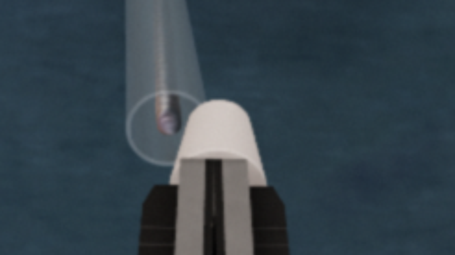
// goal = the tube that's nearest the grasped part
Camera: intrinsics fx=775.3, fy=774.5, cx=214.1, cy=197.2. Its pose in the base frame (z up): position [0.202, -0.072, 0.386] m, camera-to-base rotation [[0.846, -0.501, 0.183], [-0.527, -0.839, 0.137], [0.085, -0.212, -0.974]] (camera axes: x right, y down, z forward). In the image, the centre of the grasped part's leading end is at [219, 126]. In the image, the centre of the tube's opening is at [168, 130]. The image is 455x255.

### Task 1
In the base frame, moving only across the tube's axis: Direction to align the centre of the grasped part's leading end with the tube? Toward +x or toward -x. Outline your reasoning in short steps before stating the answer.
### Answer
Move to the right ≈ -12.2 mm, along [0.92, -0.37, 0.11]
Move away from the viewer ≈ 1.5 mm, along [-0.20, -0.70, -0.69]
x: -12.2 × 0.92 + 1.5 × -0.2 = -11.5 mm
=> -x

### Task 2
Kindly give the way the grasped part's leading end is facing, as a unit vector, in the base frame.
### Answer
[0.46, 0.61, -0.64]

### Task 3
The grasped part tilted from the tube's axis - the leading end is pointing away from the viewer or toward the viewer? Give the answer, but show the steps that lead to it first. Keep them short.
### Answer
Leading end at [219, 126]
10 mm back along its center line: [218, 149]
If it were straight, that would be at [223, 145]
The difference has a component of 2.8 px away from the viewer
At about 3.82 px/mm, that's 2.8 / 3.82 = 0.7 mm
Its tail end leans asin(0.7 / 10) = 4° that way, so its leading end points toward the viewer
=> Toward

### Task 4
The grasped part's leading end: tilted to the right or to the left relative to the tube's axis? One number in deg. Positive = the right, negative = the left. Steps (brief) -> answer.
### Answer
Leading end at [219, 126]
10 mm back along its center line: [218, 149]
If it were straight, that would be at [223, 145]
The difference has a component of 5.7 px to the left
At about 4.36 px/mm, that's 5.7 / 4.36 = 1.3 mm
Its tail end leans asin(1.3 / 10) = 7° that way, so its leading end points to the right
=> 7

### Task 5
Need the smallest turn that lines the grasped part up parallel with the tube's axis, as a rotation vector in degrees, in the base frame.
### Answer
[-2, 7, 5]

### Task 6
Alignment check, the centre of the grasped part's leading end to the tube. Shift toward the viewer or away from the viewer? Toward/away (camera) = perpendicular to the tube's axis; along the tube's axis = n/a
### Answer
Away

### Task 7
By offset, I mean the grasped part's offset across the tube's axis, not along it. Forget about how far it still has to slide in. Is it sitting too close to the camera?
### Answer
Yes
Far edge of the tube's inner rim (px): [175, 162]
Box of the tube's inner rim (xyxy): [131, 95, 205, 163]
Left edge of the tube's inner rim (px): [131, 136]
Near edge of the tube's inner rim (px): [162, 95]
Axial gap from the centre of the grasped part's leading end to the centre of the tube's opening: 5.4 mm
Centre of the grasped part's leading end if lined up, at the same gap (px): [170, 140]
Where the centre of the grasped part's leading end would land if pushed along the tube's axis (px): [216, 116]
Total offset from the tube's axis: 12.2 mm
